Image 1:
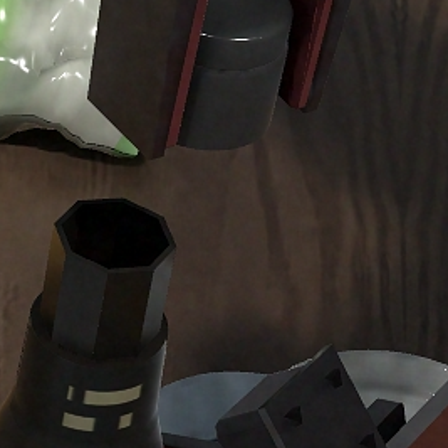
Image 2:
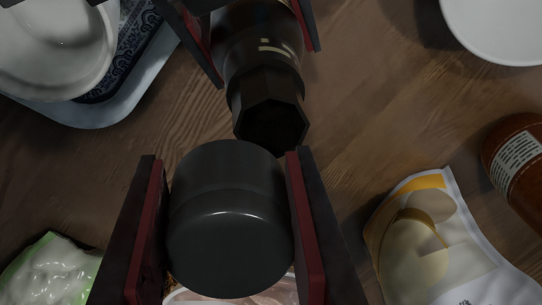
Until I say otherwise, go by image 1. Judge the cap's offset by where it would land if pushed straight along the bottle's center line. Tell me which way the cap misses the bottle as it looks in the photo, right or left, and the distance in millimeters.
Right, 11.5 millimeters

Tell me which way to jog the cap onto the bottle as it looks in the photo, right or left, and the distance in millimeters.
Left, 11.5 millimeters

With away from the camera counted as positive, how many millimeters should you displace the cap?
-8.9 mm
